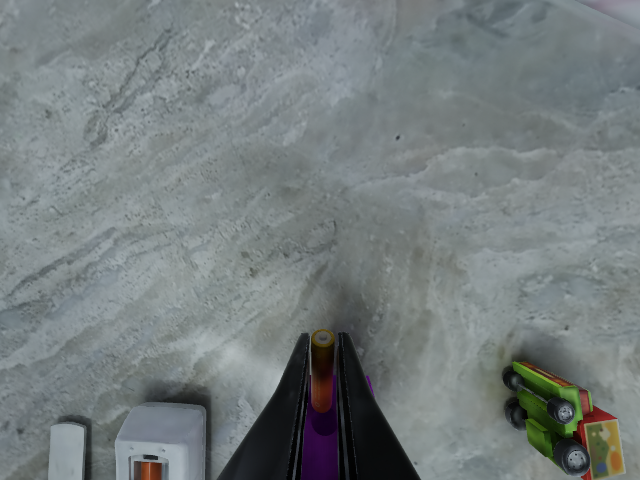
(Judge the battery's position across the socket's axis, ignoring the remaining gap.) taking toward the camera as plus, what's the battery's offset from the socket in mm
-6.6 mm

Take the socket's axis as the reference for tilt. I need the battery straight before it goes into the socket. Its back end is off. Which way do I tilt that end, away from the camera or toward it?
Away from the camera.

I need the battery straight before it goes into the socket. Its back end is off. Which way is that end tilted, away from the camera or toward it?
Toward the camera.

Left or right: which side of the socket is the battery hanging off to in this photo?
left
